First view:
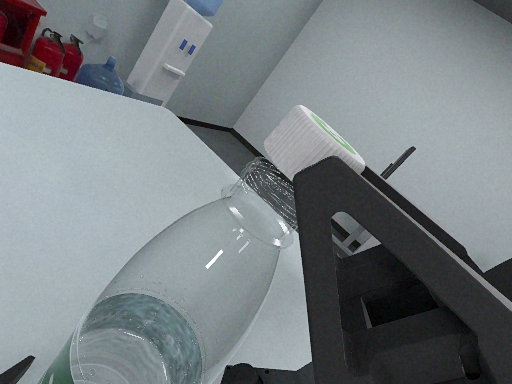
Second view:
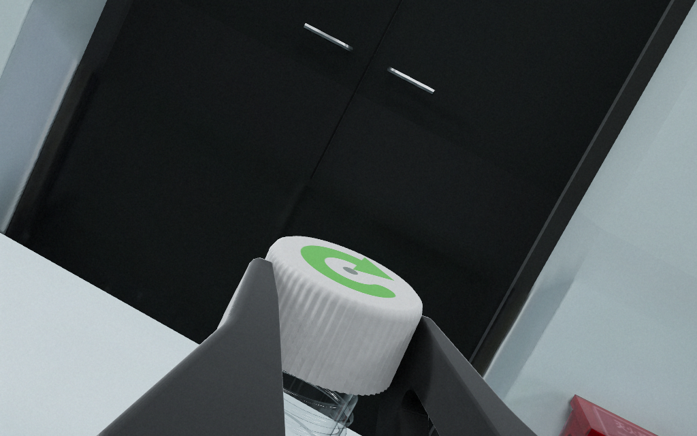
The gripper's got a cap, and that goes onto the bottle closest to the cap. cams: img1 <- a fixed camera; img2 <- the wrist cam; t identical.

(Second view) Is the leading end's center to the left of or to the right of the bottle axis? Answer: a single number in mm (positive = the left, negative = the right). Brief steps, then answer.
Leading end at (315, 348), bottle at (296, 366)
Gap along the axis ≈ 5.1 mm
Pushed straight on, it lands at (303, 371)
Its miss has a component of 8.4 px to the right
Scale that way ≈ 5.17 px/mm
Offset = 8.4 / 5.17 = 1.6 mm
So: -1.6
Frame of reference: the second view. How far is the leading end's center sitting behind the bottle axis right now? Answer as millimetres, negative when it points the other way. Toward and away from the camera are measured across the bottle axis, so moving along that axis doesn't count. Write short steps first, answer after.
The second view: leading end at (315, 348), bottle at (296, 366)
The first view: leading end at (298, 170), bottle at (286, 180)
Let g be the gap along the axis, d the offset away from the second view's camera, and s the offset to the right in the second view
s ≈ 1.6 mm
In the second view it looks 4.7 mm out along the axis: 0.94 g + 0.35 d = 4.7
In the first view it looks 0.7 mm across the axis (right is positive): -0.99 d + 0.16 s = 0.7
Solving: g = 5.2 mm, d = -0.4 mm
So: -0.4
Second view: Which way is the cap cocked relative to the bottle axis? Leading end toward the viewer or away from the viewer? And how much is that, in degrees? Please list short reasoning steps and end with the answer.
Leading end at (315, 348)
10 mm back along its center line: (336, 303)
If it were straight, that would be at (339, 303)
The difference has a component of 0.8 px toward the viewer
At about 1.39 px/mm, that's 0.8 / 1.39 = 0.6 mm
Its upper end leans asin(0.6 / 10) = 3° that way, so its leading end points away from the viewer
So: Away, 3°
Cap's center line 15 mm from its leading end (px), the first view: (328, 138)
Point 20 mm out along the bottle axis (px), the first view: (324, 135)
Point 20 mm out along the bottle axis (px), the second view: (343, 277)
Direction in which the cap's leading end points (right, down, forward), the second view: [-0.39, 0.89, 0.22]
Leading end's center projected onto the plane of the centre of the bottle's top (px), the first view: (289, 181)
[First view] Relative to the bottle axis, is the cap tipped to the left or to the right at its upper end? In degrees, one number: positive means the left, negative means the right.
-3
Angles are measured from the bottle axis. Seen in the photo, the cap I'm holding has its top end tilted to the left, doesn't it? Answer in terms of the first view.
No
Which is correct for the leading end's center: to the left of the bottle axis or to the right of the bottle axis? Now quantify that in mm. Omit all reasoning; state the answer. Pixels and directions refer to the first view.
Right, 0.7 mm
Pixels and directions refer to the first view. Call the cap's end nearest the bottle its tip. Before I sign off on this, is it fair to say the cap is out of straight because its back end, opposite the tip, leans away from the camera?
No
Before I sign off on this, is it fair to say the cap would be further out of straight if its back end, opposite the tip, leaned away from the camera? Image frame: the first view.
No
